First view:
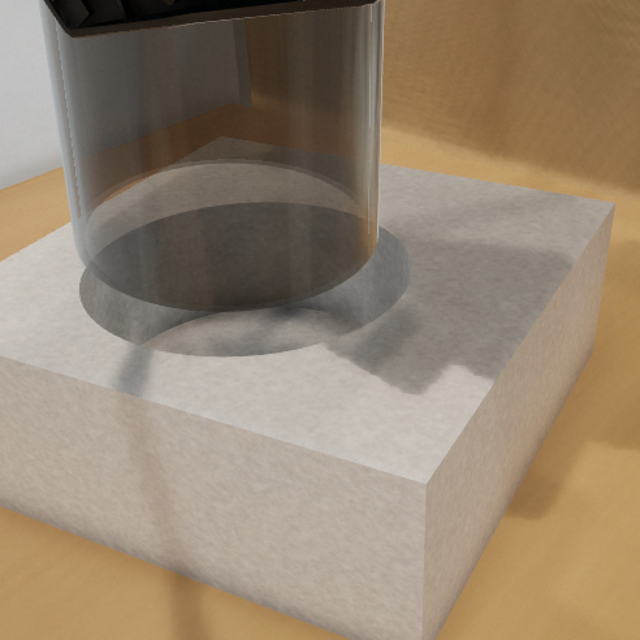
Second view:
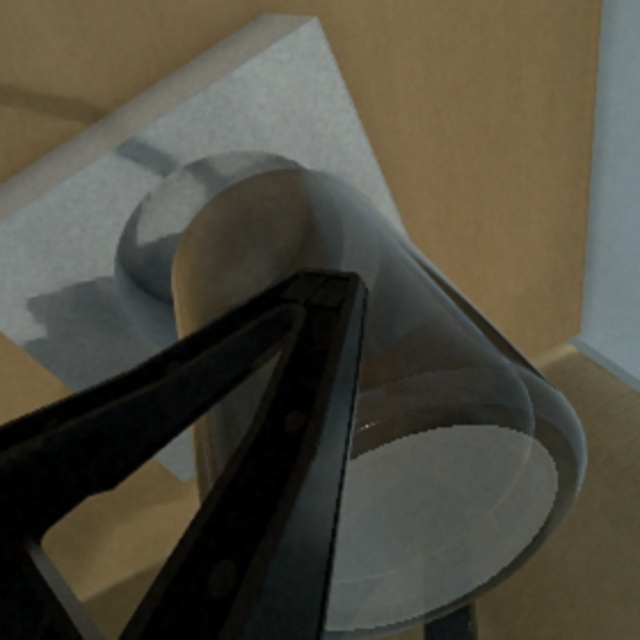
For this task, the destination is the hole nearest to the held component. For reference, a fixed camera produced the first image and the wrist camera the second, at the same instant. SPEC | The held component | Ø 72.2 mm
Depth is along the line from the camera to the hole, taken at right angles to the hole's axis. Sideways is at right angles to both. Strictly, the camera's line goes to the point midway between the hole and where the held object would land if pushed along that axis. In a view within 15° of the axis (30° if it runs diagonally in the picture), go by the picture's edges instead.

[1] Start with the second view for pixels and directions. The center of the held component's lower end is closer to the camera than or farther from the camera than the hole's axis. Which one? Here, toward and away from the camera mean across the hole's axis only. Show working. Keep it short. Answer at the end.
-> The second view: leading end at (283, 273), hole at (237, 265)
The first view: leading end at (229, 226), hole at (247, 268)
Let g be the gap along the axis, d the offset away from the second view's camera, and s the offset to the right in the second view
s ≈ 11.3 mm
In the second view it looks 9.7 mm out along the axis: 0.55 g + 0.83 d - 0.06 s = 9.7
In the first view it looks 10.3 mm out along the axis: 0.89 g + 0.36 d + 0.27 s = 10.3
Solving: g = 4.2 mm, d = 9.7 mm
So: Farther

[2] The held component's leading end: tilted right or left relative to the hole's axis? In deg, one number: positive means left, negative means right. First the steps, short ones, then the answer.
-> Leading end at (283, 273)
50 mm back along its center line: (337, 384)
If it were straight, that would be at (358, 380)
The difference has a component of 20.3 px left
At about 4.3 px/mm, that's 20.3 / 4.3 = 4.7 mm
Its rear end leans asin(4.7 / 50) = 5° that way, so its leading end points right
So: -5

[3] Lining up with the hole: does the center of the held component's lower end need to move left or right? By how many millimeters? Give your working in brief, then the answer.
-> Leading end at (283, 273), hole at (237, 265)
Gap along the axis ≈ 4.3 mm
Pushed straight in, it lands at (278, 267)
Its miss has a component of 34.2 px right
Scale that way ≈ 3.04 px/mm
Offset = 34.2 / 3.04 = 11.2 mm
So: Left, 11.2 mm
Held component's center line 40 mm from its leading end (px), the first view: (219, 60)
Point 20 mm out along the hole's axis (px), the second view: (255, 299)
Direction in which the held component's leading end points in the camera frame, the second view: [-0.19, -0.43, 0.88]
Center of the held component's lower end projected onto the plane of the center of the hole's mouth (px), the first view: (231, 242)

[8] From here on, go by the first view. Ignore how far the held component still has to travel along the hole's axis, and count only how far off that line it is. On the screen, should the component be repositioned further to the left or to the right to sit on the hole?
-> It should be repositioned further to the right.
